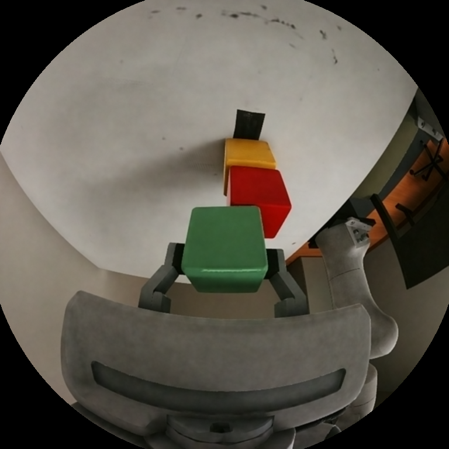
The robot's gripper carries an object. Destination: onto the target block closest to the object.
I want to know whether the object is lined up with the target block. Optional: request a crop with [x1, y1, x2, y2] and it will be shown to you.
[130, 160, 360, 390]
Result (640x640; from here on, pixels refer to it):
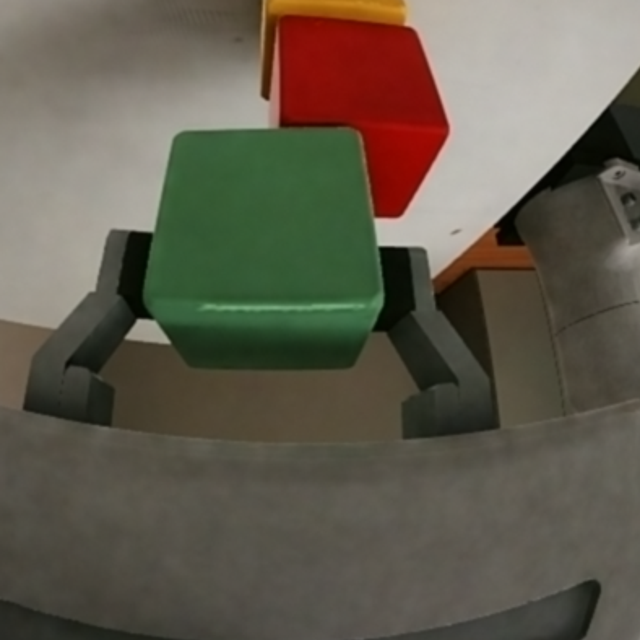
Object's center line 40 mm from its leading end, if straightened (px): x=268, y=320
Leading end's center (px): x=269, y=184
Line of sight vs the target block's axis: 56 degrees
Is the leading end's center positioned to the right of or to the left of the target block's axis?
Left
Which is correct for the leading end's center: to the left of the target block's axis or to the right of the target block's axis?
Left
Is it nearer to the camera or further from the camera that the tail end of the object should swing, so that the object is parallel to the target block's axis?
Further
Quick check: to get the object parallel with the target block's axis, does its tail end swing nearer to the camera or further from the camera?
Further
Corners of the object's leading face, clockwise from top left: x=172, y=128, x=360, y=124, x=344, y=228, x=201, y=230
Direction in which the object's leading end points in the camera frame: [0.02, -0.78, 0.63]
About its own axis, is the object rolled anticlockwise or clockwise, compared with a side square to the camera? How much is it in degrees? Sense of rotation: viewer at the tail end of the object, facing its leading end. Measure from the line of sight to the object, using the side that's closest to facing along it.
Anticlockwise, 3 degrees
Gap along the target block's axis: 2.3 mm
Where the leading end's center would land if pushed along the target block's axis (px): x=269, y=178
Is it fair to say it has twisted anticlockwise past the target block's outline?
Yes
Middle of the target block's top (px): x=352, y=178
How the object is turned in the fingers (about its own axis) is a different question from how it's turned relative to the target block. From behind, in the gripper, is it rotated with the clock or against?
against
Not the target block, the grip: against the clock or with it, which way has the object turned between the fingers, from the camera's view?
against
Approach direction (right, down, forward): [0.01, -0.82, 0.57]
